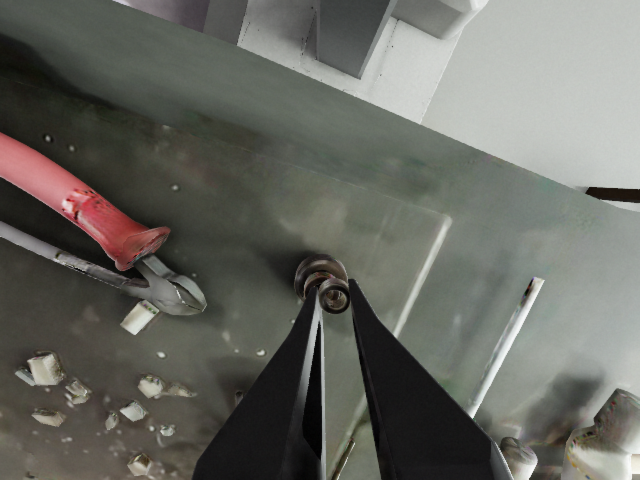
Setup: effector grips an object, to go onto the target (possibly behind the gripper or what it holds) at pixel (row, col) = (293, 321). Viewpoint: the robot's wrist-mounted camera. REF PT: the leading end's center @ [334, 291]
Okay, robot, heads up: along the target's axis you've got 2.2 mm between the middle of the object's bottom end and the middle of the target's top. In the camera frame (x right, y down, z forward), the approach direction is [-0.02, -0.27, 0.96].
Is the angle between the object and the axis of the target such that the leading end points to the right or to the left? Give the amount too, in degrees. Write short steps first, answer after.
Leading end at [334, 291]
10 mm back along its center line: [334, 301]
If it were straight, that would be at [335, 301]
The difference has a component of 1.3 px to the left
At about 2.12 px/mm, that's 1.3 / 2.12 = 0.6 mm
Its rear end leans asin(0.6 / 10) = 3° that way, so its leading end points to the right
Answer: Right, 3 degrees
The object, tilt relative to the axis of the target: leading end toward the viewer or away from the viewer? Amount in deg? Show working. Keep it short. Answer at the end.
If it were straight, the object would be seen about 28° from end-on
It's seen about 27° from end-on
Its rear end leans 28 - 27 = 1° toward the viewer, so its leading end points away from the viewer
Answer: Away, 1 degree
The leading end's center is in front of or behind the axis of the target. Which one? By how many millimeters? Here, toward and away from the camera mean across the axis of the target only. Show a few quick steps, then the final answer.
Leading end at [334, 291], target at [321, 293]
Gap along the axis ≈ 2.2 mm
Pushed straight on, it lands at [334, 289]
Its miss has a component of 2.9 px toward the viewer
Scale that way ≈ 1.74 px/mm
Offset = 2.9 / 1.74 = 1.7 mm
Answer: In front, 1.7 mm
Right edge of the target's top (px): [340, 292]
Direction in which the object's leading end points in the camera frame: [0.05, -0.26, 0.96]
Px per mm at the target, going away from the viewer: 1.7
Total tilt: 4 degrees
